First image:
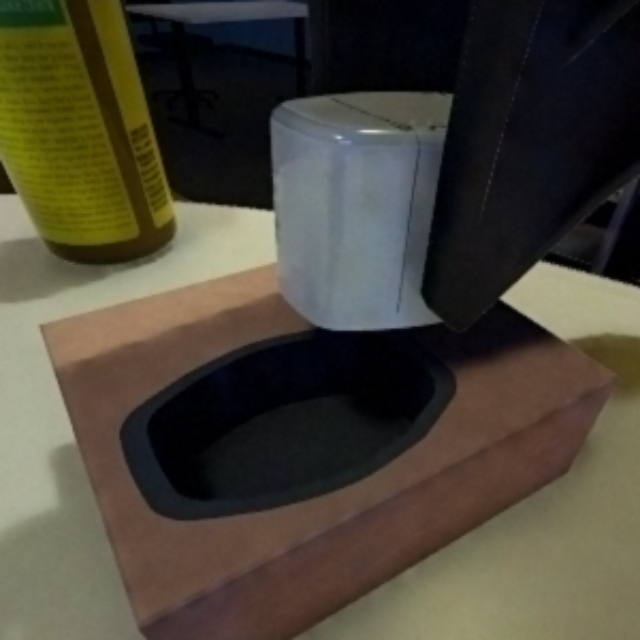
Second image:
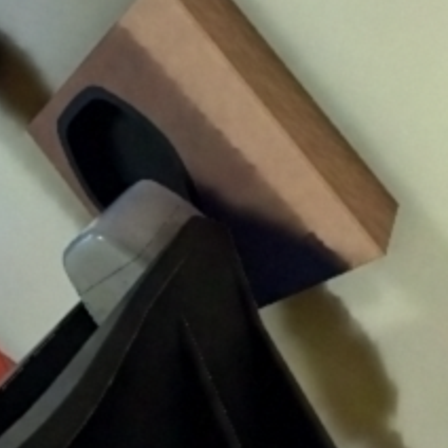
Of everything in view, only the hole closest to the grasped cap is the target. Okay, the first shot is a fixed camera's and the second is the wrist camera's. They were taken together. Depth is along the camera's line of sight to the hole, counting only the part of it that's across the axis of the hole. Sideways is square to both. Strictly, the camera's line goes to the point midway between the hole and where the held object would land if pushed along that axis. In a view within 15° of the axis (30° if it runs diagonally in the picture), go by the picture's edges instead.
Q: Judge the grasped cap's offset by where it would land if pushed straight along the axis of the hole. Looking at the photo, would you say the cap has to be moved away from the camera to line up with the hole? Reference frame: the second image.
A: Yes

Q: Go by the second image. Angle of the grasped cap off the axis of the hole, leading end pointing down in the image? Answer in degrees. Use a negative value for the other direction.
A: -4

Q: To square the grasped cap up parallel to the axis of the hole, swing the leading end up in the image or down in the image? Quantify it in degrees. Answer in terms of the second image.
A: down, 4°
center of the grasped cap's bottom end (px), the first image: (400, 281)
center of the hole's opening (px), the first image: (299, 402)
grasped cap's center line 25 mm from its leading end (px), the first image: (422, 123)
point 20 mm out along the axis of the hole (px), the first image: (288, 299)
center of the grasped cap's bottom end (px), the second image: (179, 250)
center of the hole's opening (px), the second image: (127, 173)
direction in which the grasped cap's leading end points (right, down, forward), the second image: [0.46, -0.39, 0.79]
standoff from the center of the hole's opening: 11.7 mm
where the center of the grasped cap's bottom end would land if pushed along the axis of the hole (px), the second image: (197, 231)
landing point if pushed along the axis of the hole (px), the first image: (395, 334)
